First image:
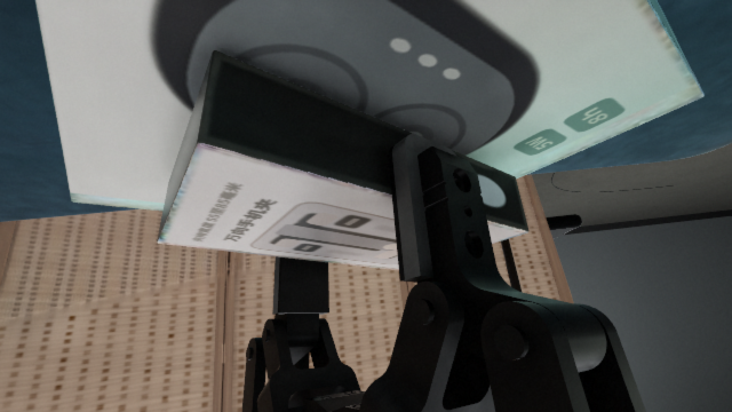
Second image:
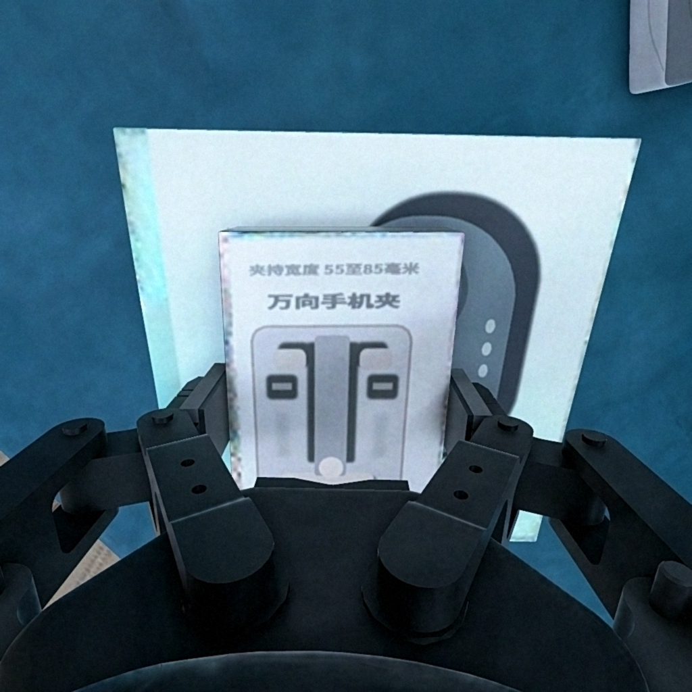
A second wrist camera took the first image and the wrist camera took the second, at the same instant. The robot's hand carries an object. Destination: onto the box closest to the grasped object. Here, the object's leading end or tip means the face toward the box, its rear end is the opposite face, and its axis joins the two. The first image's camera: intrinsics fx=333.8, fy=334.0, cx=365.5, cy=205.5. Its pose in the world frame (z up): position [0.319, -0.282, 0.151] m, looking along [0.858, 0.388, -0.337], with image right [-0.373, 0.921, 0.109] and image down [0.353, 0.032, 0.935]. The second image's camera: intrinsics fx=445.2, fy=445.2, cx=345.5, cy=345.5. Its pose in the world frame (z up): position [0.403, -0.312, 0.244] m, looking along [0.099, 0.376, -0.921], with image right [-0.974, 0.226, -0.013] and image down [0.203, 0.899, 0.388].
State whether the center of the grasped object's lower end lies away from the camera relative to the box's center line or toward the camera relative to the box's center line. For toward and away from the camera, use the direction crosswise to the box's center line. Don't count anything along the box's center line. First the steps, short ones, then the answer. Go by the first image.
The first image: leading end at (348, 179), box at (360, 153)
The second image: leading end at (337, 382), box at (365, 373)
Let g be the gap along the axis, d the offset away from the first image's camera, and s the offset to the right in the first image
s ≈ -5.3 mm
In the first image it looks 9.1 mm out along the axis: 0.88 g + 0.48 d + 0.01 s = 9.1
In the second image it looks -10.4 mm across the axis (right is positive): -0.85 d + 0.53 s = -10.4
Solving: g = 5.5 mm, d = 8.9 mm
Answer: away

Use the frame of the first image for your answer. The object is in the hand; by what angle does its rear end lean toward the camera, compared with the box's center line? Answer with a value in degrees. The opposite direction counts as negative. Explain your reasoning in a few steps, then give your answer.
If it were straight, the object would be seen about 66° from end-on
It's seen about 63° from end-on
Its rear end leans 66 - 63 = 3° toward the camera, so its leading end points away from the camera
Answer: 3

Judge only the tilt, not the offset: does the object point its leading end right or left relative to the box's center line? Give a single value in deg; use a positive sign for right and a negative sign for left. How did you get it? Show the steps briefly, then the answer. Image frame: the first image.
Leading end at (348, 179)
20 mm back along its center line: (350, 230)
If it were straight, that would be at (353, 231)
The difference has a component of 3.3 px left
At about 2.83 px/mm, that's 3.3 / 2.83 = 1.2 mm
Its rear end leans asin(1.2 / 20) = 3° that way, so its leading end points right
Answer: 3

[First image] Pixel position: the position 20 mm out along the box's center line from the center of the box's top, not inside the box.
(366, 206)

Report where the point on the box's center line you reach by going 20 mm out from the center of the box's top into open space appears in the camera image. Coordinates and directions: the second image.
(367, 400)

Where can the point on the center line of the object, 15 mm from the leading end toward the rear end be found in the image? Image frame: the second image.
(336, 400)

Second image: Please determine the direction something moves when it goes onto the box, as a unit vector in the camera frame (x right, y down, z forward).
[0.01, -0.39, 0.92]

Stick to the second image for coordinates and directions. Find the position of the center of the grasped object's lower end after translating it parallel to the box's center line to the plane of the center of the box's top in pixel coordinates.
(338, 375)

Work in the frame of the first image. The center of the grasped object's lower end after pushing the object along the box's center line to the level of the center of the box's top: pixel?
(347, 166)

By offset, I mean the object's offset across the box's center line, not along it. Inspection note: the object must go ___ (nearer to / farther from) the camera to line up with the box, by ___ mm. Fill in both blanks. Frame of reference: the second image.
Nearer to, 1.0 mm

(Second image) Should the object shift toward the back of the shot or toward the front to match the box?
Toward the front

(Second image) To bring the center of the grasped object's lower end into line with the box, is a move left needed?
no

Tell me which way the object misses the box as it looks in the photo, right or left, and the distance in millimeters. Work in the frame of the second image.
Left, 10.4 millimeters
